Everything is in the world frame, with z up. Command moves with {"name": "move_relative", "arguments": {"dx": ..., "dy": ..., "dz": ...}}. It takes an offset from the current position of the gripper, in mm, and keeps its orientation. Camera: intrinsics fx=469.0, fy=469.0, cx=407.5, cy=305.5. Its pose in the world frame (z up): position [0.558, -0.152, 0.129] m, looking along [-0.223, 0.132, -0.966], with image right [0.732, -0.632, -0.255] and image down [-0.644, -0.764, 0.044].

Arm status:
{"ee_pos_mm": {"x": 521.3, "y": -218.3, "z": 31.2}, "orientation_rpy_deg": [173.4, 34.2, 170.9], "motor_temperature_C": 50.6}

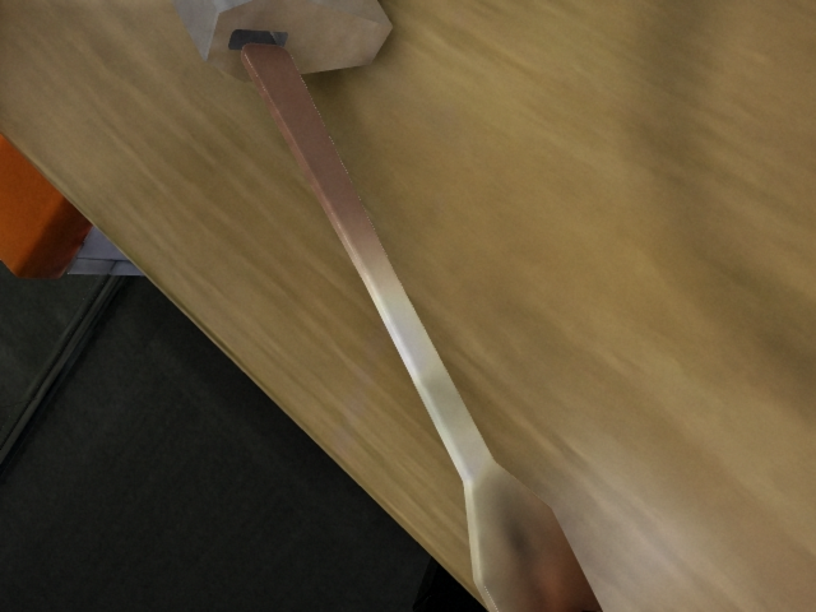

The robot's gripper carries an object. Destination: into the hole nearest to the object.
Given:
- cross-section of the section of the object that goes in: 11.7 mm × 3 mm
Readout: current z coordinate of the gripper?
31.2
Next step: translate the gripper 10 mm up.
{"name": "move_relative", "arguments": {"dx": 0.0, "dy": 0.0, "dz": 10.0}}
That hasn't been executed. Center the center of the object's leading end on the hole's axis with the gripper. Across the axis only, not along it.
{"name": "move_relative", "arguments": {"dx": -0.1, "dy": 0.0, "dz": -1.5}}
